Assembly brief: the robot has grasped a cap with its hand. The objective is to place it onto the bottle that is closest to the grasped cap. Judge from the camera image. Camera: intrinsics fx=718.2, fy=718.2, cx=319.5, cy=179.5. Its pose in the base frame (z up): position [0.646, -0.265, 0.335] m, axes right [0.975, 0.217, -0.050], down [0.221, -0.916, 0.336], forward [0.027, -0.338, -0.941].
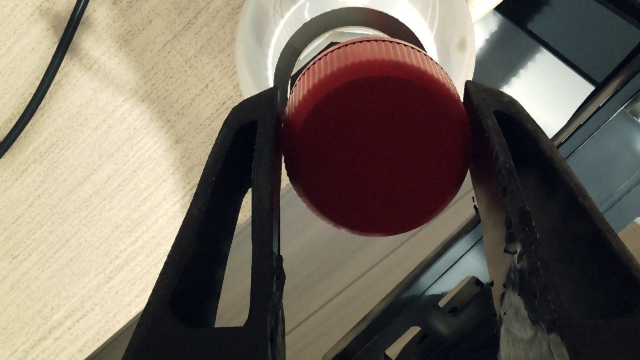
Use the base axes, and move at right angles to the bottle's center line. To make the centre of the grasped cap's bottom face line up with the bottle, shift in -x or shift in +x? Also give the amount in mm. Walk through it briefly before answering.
Move right ≈ -3.5 mm, along [0.98, 0.22, 0.00]
Move down in the image ≈ -1.1 mm, along [0.22, -0.98, 0.00]
x: -3.5 × 0.98 + -1.1 × 0.22 = -3.7 mm
So: 3.7 mm -x
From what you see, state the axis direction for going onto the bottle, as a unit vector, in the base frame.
[0.00, 0.00, -1.00]
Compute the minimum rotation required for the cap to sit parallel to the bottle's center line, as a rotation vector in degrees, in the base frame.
[-3, -3, 0]
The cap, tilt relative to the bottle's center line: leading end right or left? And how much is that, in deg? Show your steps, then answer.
Leading end at (372, 123)
10 mm back along its center line: (375, 142)
If it were straight, that would be at (373, 139)
The difference has a component of 2.4 px right
At about 6.13 px/mm, that's 2.4 / 6.13 = 0.4 mm
Its rear end leans asin(0.4 / 10) = 2° that way, so its leading end points left
So: 2 degrees left
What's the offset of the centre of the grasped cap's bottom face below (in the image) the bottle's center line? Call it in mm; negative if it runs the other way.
1.1
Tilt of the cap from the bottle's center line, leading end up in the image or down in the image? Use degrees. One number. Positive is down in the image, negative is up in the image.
-3
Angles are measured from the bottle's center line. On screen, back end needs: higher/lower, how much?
Higher, 3°
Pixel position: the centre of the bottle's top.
(352, 107)
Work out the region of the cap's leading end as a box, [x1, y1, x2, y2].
[285, 36, 459, 201]
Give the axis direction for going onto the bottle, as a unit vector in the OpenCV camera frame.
[0.05, -0.34, 0.94]
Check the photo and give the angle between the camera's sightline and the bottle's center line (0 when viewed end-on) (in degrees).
14
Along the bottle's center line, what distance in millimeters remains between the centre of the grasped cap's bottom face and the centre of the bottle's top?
Can't tell exactly when looking along the axis: about 0 to 12 mm. A look from the side would help.
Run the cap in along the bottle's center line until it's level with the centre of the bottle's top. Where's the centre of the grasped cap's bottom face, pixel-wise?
(371, 113)
